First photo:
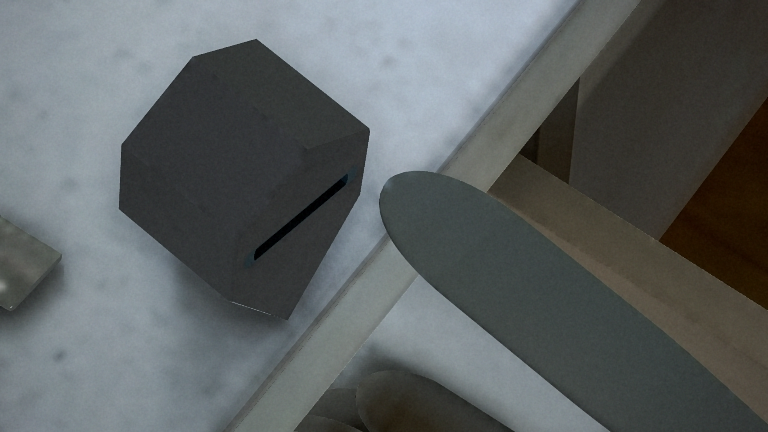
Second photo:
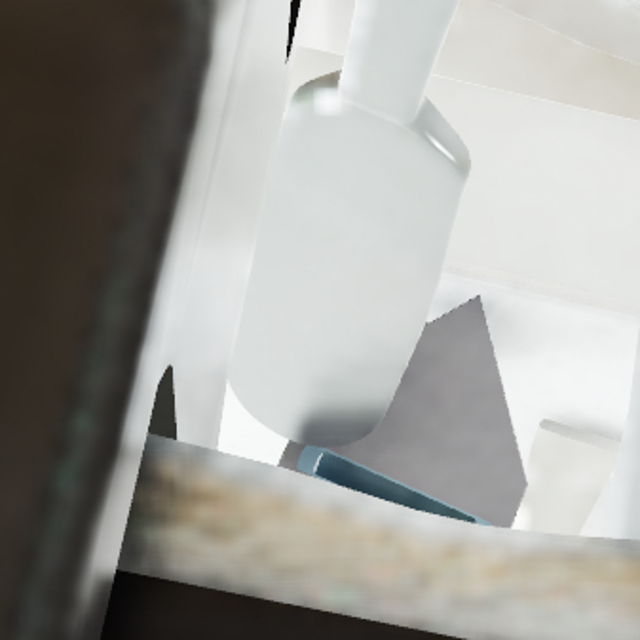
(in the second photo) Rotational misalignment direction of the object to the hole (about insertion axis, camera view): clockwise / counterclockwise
counterclockwise
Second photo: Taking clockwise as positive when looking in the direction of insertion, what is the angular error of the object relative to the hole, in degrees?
-2°
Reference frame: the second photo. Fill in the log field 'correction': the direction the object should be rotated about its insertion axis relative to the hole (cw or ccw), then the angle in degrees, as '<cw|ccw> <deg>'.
cw 2
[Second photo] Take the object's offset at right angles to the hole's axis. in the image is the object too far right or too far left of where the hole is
too far left
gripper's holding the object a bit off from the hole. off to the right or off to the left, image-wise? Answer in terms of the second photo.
to the left
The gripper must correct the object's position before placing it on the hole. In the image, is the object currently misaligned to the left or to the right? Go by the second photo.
To the left
